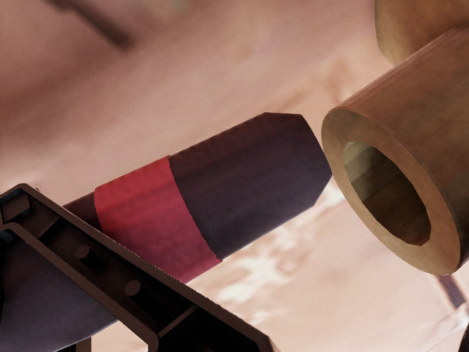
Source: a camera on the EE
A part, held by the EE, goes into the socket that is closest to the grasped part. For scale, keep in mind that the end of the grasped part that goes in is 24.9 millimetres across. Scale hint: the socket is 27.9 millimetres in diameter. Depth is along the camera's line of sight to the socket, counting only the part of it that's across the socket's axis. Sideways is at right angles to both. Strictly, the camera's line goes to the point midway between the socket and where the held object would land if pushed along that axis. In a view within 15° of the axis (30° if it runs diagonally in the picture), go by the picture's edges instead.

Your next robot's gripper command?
Tilt the part's tail end 8° down in the image and 15° towards the camera, pivoting on its leading end. Shift the part 18.1 mm down in the image and 1.8 mm towards the camera. Then slide it straight in.

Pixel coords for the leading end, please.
(315, 145)

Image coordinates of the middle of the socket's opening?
(384, 193)

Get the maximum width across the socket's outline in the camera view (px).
127

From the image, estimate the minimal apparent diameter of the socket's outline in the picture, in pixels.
51

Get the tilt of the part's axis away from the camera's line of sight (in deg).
84

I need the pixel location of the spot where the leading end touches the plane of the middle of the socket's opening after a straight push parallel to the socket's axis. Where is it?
(334, 131)
